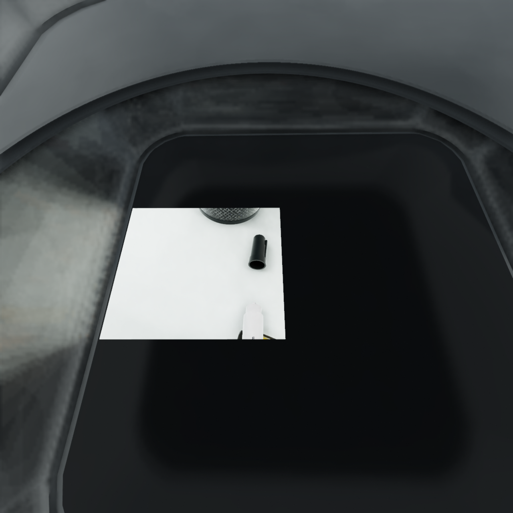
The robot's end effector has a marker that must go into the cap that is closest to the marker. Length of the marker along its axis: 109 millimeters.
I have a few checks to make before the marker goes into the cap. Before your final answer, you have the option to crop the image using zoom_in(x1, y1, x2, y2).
zoom_in(200, 250, 310, 360)
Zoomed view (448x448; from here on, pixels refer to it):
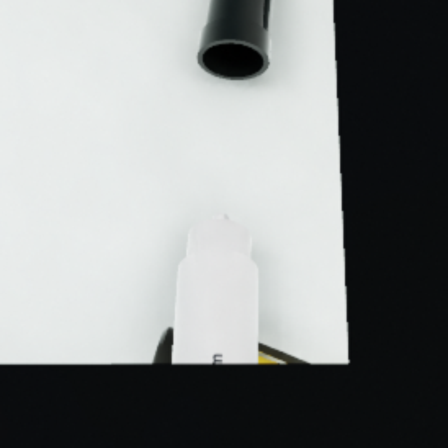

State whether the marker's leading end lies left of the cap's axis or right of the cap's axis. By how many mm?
0 mm

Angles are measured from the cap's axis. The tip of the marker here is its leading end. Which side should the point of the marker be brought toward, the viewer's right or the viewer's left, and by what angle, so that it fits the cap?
The viewer's right, 3°

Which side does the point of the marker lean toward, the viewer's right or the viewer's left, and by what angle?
The viewer's left, 3°

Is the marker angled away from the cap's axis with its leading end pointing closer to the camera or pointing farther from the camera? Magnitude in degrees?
11 deg farther

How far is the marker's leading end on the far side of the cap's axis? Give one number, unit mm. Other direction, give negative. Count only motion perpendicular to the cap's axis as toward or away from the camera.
+5
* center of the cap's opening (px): (233, 60)
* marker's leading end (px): (221, 213)
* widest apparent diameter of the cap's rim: 61 px
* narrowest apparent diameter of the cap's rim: 34 px
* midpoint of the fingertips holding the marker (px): (213, 380)
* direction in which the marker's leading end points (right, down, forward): [0.02, -0.68, 0.73]
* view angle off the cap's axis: 57 deg
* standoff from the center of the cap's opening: 35 mm
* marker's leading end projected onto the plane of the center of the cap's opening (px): (233, 72)
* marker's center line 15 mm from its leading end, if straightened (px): (215, 285)
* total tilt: 11 deg
